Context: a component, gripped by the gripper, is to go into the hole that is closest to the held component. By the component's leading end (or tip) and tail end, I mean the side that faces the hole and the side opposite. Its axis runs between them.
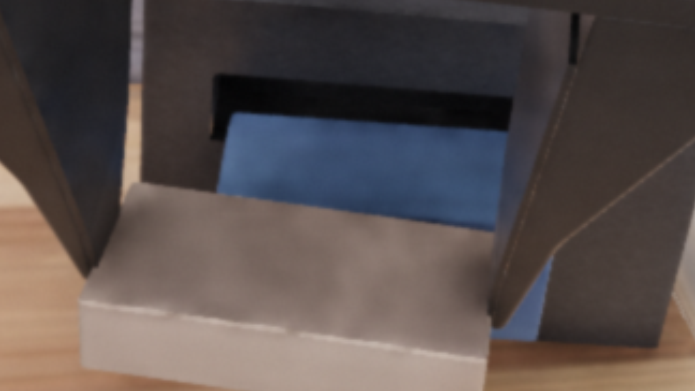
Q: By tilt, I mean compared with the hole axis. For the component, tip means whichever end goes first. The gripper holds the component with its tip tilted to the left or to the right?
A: The tip is tilted to the right.
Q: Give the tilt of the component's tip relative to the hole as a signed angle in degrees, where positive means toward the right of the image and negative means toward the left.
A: +7°
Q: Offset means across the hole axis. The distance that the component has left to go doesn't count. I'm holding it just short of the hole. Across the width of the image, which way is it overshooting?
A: To the left.
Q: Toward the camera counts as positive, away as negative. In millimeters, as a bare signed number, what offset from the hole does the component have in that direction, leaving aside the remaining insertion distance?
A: 3.2
